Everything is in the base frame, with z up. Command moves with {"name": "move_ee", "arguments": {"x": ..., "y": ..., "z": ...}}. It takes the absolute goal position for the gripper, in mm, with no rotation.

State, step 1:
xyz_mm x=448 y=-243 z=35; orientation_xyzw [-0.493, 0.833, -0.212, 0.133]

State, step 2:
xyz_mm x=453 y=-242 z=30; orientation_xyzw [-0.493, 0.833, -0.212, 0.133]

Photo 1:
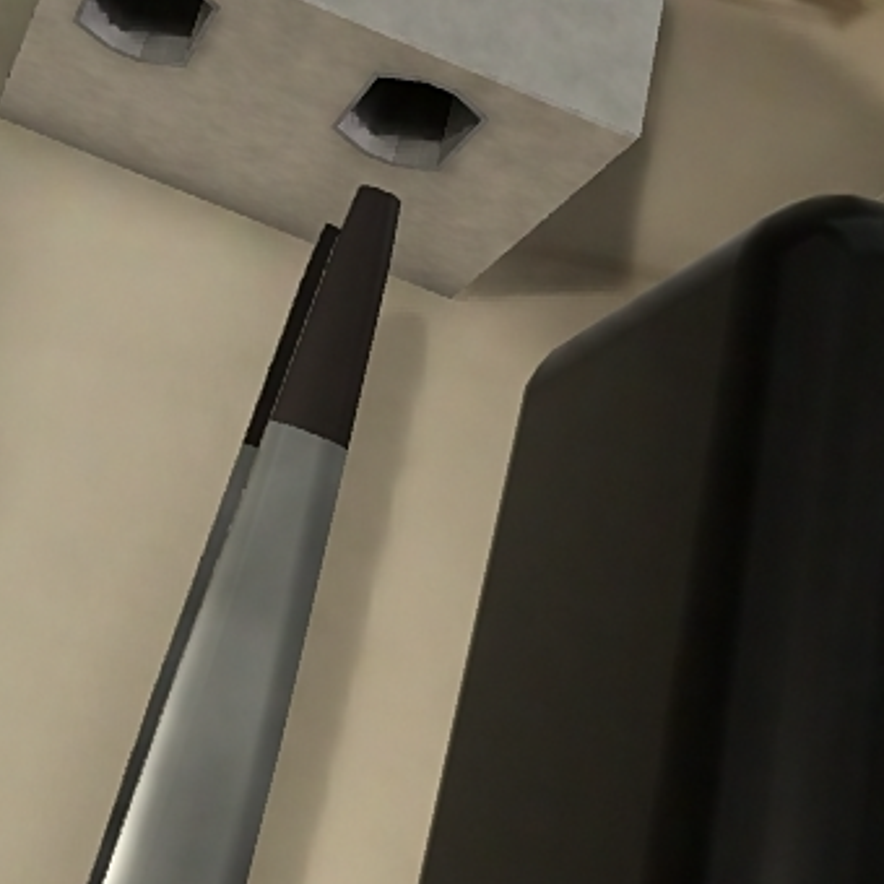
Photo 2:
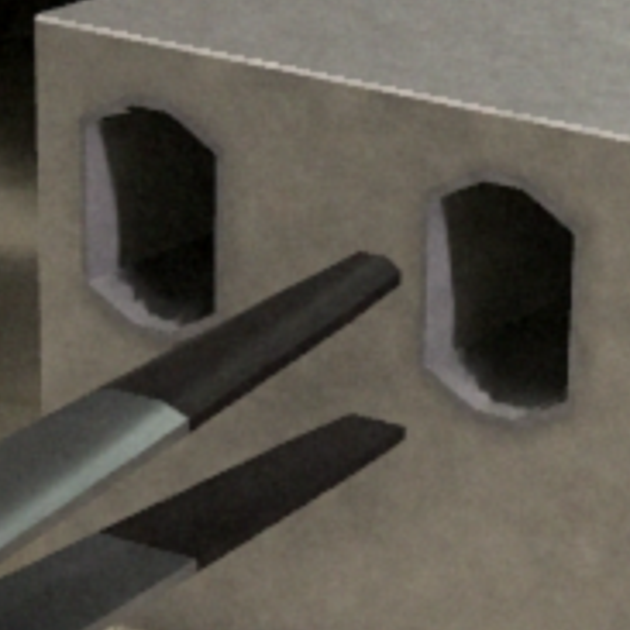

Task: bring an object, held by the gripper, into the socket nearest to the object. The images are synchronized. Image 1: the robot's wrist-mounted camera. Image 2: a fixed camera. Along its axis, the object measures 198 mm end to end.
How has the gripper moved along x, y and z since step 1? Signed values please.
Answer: x=5 y=1 z=-5
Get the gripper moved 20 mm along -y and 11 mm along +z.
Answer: {"name": "move_ee", "arguments": {"x": 453, "y": -262, "z": 41}}
